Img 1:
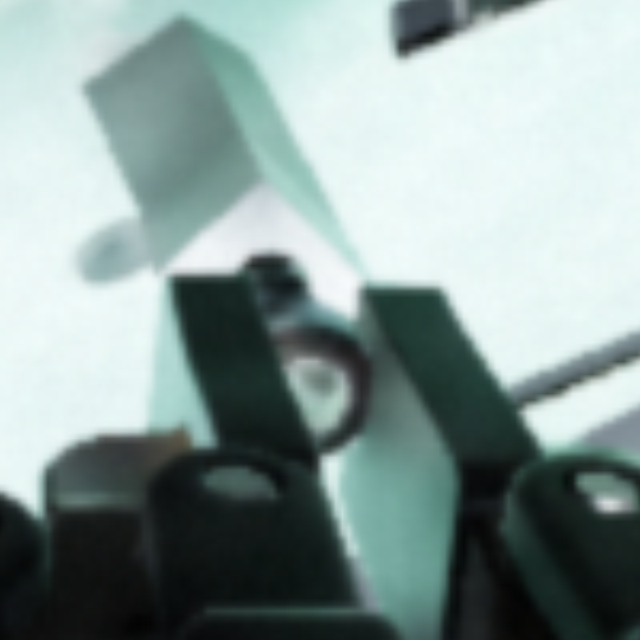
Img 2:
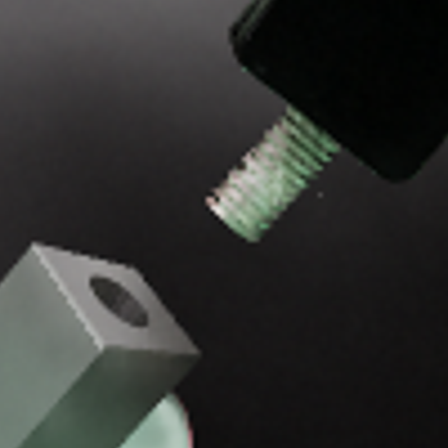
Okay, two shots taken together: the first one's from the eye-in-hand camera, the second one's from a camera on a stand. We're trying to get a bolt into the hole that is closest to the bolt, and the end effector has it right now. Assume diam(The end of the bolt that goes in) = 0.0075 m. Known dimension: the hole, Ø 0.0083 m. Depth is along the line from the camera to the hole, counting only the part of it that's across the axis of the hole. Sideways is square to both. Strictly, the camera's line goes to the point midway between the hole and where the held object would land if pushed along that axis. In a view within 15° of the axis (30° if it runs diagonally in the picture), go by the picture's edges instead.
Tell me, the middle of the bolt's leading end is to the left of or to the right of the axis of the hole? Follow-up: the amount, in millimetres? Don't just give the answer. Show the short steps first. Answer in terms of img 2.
Leading end at x=232, y=219, hole at x=119, y=301
Gap along the axis ≈ 14.7 mm
Pushed straight in, it lands at x=150, y=314
Its miss has a component of 31.6 px to the right
Scale that way ≈ 8.82 px/mm
Offset = 31.6 / 8.82 = 3.6 mm
So: 3.6 mm right
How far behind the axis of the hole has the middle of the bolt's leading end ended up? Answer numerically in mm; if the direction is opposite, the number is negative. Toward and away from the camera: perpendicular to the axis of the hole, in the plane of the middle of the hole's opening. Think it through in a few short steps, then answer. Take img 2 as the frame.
Img 2: leading end at x=232, y=219, hole at x=119, y=301
Img 1: leading end at x=272, y=300, hole at x=271, y=290
Let g be the gap along the axis, d the offset away from img 2's camera, and s the offset to the right in img 2
s ≈ 3.6 mm
In img 2 it looks 14.8 mm out along the axis: 0.93 g + 0.36 d - 0.01 s = 14.8
In img 1 it looks -0.3 mm across the axis (right is positive): -0.79 d + 0.61 s = -0.3
Solving: g = 14.7 mm, d = 3.2 mm
So: 3.2
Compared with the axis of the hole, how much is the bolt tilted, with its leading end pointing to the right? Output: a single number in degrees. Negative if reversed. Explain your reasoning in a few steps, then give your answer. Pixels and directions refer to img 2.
Leading end at x=232, y=219
10 mm back along its center line: x=292, y=153
If it were straight, that would be at x=291, y=152
The difference has a component of 1.1 px to the right
At about 9.08 px/mm, that's 1.1 / 9.08 = 0.1 mm
Its tail end leans asin(0.1 / 10) = 1° that way, so its leading end points to the left
So: -1
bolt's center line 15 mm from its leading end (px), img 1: x=295, y=357
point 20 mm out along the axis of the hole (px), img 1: x=301, y=363
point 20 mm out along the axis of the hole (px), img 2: x=236, y=165
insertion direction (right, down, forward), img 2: [-0.64, 0.75, 0.16]
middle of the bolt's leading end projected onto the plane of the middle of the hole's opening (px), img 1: x=252, y=250
